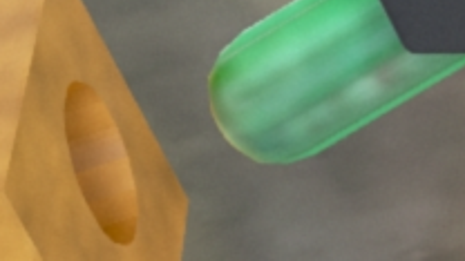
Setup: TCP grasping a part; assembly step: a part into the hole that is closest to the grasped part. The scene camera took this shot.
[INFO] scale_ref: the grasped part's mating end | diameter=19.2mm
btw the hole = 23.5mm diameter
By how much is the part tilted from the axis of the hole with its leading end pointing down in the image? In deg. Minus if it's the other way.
12
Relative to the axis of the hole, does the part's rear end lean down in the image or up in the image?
up
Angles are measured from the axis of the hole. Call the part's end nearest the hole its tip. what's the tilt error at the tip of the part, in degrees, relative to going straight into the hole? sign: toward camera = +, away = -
-2°
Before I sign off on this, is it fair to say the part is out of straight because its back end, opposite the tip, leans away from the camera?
No
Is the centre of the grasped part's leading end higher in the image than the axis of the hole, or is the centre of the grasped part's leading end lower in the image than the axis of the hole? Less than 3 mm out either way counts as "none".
none
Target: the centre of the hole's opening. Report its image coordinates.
(101, 163)
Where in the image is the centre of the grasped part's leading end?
(224, 125)
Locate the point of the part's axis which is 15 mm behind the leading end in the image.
(315, 71)
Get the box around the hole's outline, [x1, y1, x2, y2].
[63, 81, 137, 244]
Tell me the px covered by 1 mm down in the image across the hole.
7.2
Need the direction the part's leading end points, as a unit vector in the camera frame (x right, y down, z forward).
[-0.85, 0.51, 0.14]
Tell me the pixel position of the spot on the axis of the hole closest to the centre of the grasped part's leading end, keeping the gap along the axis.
(224, 122)
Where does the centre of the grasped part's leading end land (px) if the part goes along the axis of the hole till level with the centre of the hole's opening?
(101, 165)
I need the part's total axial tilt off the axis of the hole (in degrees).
13
